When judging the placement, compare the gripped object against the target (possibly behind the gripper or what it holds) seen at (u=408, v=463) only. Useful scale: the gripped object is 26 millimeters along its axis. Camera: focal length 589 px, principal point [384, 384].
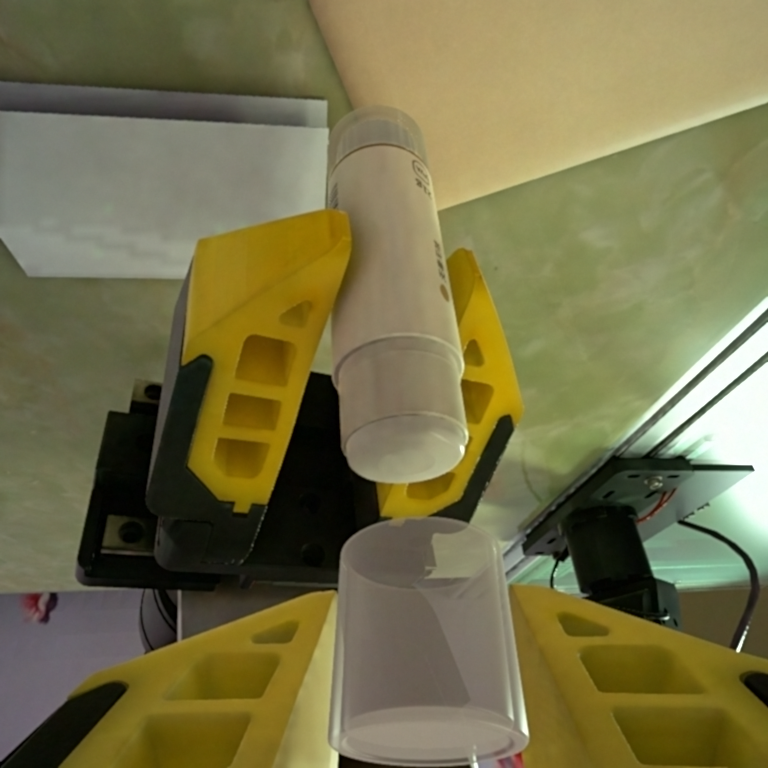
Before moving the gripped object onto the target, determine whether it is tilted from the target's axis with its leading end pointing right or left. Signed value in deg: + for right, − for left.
5

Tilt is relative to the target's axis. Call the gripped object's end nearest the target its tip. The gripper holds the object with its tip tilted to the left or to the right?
The tip is tilted to the right.

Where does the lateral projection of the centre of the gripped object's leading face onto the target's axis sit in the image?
[419, 556]

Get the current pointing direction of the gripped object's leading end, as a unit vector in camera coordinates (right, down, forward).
[0.01, -0.73, 0.68]

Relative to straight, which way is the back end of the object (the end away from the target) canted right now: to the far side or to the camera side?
Camera side

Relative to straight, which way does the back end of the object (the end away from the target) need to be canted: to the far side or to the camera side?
Far side

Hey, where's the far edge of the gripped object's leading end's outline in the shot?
[423, 590]

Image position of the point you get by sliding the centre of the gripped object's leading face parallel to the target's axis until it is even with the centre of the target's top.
[409, 464]

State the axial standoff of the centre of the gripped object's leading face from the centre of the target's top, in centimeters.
1.62 cm
